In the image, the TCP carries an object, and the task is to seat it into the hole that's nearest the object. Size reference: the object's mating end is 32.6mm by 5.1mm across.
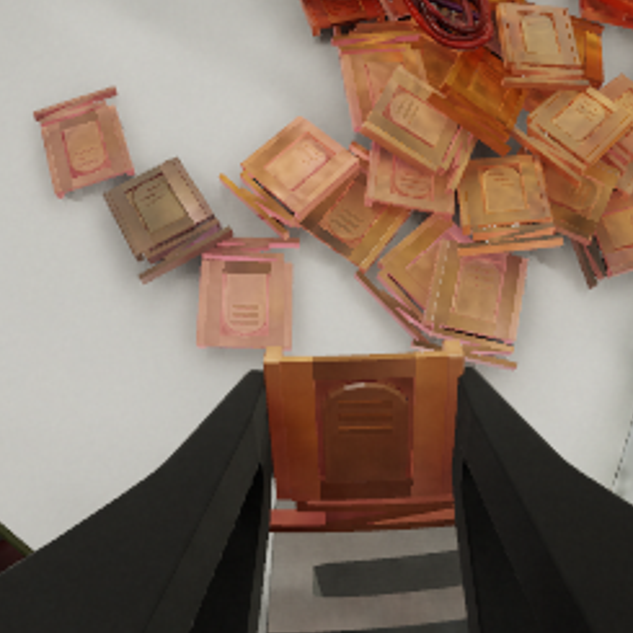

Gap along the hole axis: 16.0 mm
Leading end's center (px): [365, 523]
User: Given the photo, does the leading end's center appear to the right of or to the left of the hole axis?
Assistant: Left
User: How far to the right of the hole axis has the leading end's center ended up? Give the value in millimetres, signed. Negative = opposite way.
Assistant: -6.4
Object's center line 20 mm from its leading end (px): [364, 437]
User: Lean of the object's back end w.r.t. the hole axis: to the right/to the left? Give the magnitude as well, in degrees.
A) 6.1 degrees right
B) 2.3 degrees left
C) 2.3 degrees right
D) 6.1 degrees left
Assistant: A
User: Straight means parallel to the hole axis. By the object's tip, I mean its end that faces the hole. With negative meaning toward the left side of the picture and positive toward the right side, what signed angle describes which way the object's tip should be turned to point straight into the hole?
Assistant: +6.1°
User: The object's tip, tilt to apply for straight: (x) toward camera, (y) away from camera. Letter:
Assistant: y
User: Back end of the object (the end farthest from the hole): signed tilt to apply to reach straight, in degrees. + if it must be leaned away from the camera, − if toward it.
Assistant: -9.2°
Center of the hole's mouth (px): [410, 573]
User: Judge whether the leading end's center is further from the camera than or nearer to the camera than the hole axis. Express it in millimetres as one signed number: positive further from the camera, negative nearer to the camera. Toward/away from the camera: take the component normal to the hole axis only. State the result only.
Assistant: 2.4
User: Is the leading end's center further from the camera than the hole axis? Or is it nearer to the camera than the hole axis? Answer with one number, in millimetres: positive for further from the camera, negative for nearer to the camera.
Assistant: 2.4
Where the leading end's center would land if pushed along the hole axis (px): [374, 568]
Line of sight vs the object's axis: 44.2 degrees
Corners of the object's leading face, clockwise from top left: [270, 516], [459, 509], [463, 525], [268, 532]
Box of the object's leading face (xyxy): [268, 509, 463, 532]
